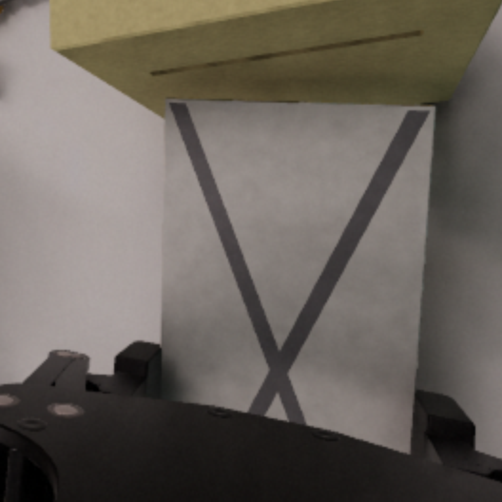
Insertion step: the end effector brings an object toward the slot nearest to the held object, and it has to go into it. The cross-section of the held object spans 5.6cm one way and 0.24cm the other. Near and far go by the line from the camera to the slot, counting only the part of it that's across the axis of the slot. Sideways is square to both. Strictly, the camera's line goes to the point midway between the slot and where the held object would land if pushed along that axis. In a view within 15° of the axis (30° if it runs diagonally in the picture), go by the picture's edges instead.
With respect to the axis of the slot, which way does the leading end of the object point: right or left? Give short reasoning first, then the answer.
Leading end at (290, 101)
50 mm back along its center line: (281, 316)
If it were straight, that would be at (314, 338)
The difference has a component of 32.6 px left
At about 4.87 px/mm, that's 32.6 / 4.87 = 6.7 mm
Its rear end leans asin(6.7 / 50) = 8° that way, so its leading end points right
Answer: Right
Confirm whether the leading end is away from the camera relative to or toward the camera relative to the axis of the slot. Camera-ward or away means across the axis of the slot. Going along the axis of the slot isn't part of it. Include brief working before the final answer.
Leading end at (290, 101), slot at (274, 55)
Gap along the axis ≈ 9.8 mm
Pushed straight in, it lands at (286, 59)
Its miss has a component of 5.7 px away from the camera
Scale that way ≈ 1.31 px/mm
Offset = 5.7 / 1.31 = 4.4 mm
Answer: Away
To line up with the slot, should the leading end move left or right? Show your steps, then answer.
Leading end at (290, 101), slot at (274, 55)
Gap along the axis ≈ 9.8 mm
Pushed straight in, it lands at (286, 59)
Its miss has a component of 10.8 px right
Scale that way ≈ 4.76 px/mm
Offset = 10.8 / 4.76 = 2.3 mm
Answer: Left
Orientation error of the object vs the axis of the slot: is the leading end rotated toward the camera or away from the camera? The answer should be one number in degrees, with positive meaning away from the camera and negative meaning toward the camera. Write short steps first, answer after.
If it were straight, the object would be seen about 77° from end-on
It's seen about 94° from end-on
Its rear end leans 94 - 77 = 17° away from the camera, so its leading end points toward the camera
Answer: -17
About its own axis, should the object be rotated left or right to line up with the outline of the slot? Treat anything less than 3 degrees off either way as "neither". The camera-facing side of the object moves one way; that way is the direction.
Left
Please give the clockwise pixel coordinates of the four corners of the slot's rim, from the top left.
(148, 72), (424, 29), (422, 35), (153, 75)
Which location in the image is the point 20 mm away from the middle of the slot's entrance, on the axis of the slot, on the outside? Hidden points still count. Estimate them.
(283, 144)
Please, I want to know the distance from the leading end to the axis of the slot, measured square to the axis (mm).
4.9
